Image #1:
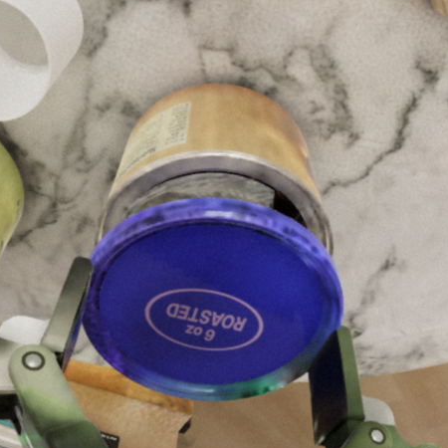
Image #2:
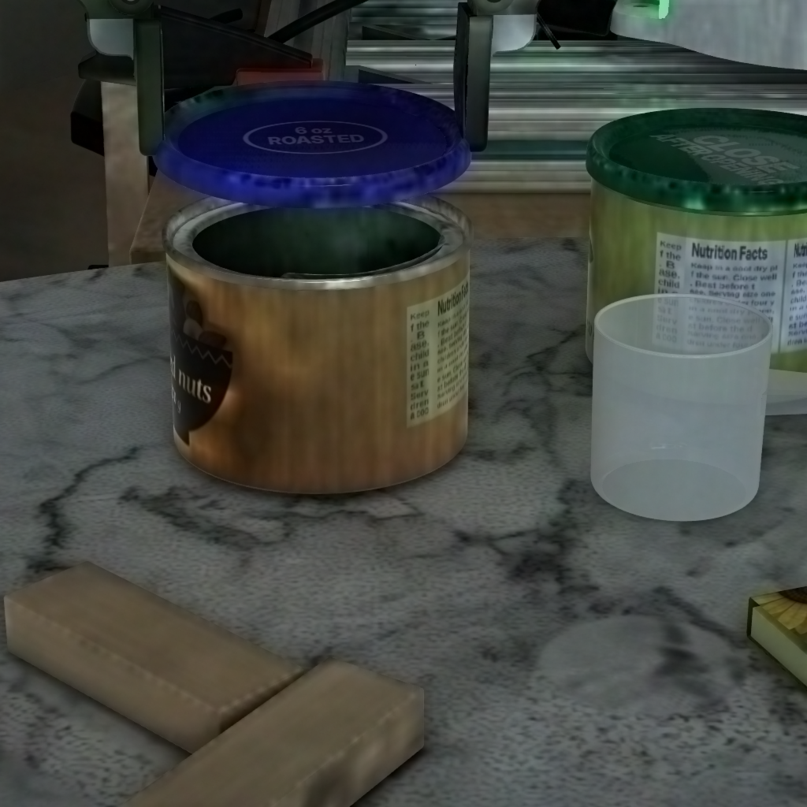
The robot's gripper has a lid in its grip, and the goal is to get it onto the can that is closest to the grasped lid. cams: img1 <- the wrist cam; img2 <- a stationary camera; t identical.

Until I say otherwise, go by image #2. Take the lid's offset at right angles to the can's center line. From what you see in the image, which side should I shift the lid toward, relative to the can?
The right
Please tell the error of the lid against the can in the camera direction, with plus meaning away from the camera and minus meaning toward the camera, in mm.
+4.2 mm
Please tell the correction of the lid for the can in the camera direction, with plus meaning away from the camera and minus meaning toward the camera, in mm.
-4.2 mm
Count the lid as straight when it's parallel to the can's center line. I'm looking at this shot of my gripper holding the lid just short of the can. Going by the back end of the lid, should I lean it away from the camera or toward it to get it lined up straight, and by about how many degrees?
Away from the camera, 2°
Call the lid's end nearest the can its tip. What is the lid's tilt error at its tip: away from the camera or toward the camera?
The tip is off by 2° away from the camera.
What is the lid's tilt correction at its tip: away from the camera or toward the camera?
The tip needs 2° toward the camera.
